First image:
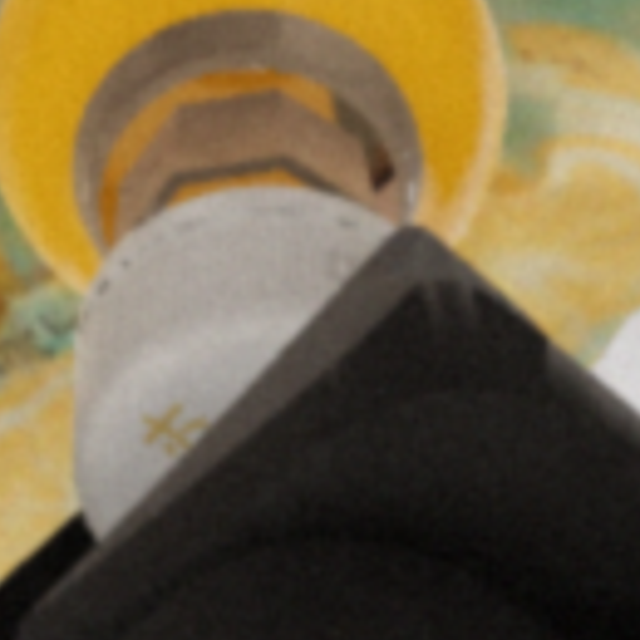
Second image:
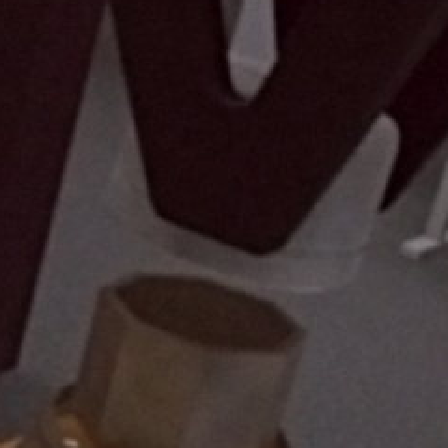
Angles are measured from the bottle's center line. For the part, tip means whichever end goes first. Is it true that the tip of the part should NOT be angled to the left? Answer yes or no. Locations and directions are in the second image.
yes

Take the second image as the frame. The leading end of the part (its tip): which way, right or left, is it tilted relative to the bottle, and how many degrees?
Left, 2.4°

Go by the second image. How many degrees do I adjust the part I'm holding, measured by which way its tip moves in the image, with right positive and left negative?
2.4°

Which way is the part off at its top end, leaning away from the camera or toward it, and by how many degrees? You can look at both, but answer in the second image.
Toward the camera, 2.6°

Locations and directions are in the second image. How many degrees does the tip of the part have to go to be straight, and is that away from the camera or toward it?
2.6°, toward the camera

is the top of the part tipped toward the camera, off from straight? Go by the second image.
yes
